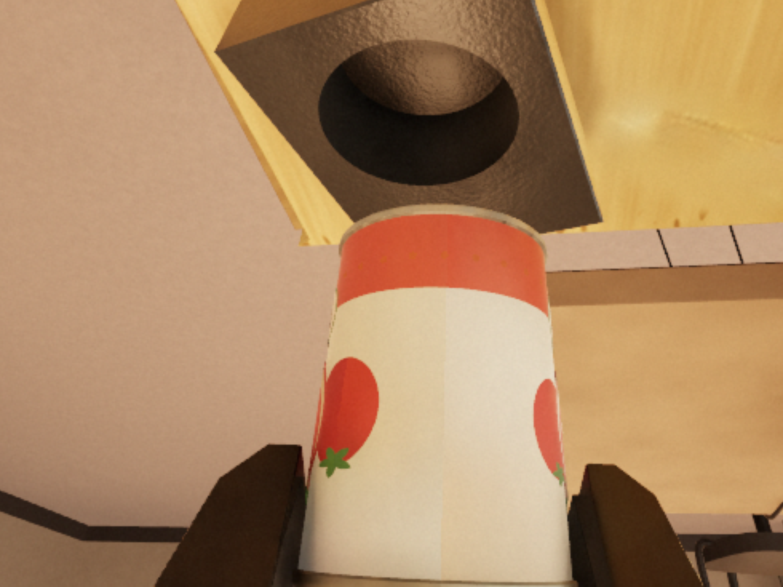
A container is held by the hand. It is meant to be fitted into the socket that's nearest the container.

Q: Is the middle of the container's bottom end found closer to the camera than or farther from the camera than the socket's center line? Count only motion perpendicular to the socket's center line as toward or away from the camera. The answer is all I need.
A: farther
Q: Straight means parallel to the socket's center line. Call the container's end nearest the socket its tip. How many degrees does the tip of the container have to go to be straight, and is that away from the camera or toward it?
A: 9°, away from the camera
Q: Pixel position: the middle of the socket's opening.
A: (418, 121)
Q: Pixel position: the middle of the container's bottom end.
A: (442, 252)
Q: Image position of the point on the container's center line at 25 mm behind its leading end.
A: (439, 371)
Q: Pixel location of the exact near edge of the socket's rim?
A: (420, 39)
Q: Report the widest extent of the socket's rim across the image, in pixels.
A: 201
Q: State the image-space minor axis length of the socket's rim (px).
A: 144
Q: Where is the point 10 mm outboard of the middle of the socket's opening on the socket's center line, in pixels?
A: (416, 152)
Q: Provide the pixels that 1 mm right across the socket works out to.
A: 4.2
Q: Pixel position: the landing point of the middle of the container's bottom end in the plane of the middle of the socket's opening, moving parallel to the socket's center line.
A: (445, 163)
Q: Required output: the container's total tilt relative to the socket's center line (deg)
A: 9
